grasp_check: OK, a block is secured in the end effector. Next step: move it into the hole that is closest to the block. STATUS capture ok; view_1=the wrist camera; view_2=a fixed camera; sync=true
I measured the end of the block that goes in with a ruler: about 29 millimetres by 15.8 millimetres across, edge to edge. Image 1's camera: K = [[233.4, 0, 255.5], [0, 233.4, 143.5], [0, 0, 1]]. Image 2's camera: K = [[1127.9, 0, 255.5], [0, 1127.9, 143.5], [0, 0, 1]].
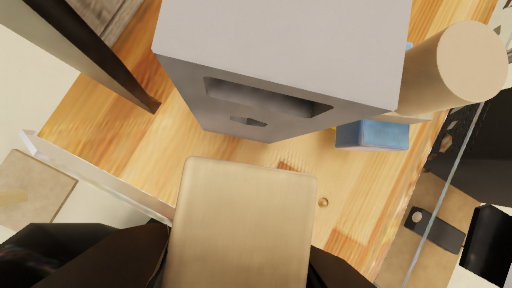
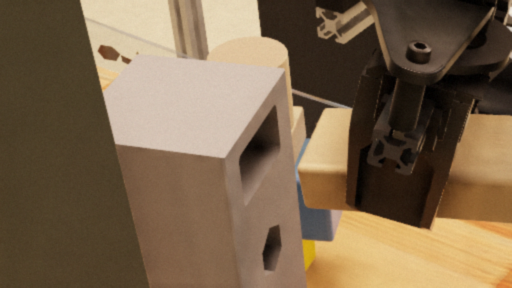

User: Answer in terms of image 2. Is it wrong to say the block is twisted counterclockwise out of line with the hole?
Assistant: No

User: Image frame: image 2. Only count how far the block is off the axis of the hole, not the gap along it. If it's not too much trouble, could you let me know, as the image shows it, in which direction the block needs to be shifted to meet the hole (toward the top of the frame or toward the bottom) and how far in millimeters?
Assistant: Toward the bottom of the frame, 1 mm

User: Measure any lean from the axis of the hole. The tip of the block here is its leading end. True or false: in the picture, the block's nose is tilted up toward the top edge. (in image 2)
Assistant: False

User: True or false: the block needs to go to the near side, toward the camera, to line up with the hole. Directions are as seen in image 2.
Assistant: False

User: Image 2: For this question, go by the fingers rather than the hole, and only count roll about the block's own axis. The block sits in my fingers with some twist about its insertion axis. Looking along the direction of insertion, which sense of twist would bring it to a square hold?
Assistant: Clockwise
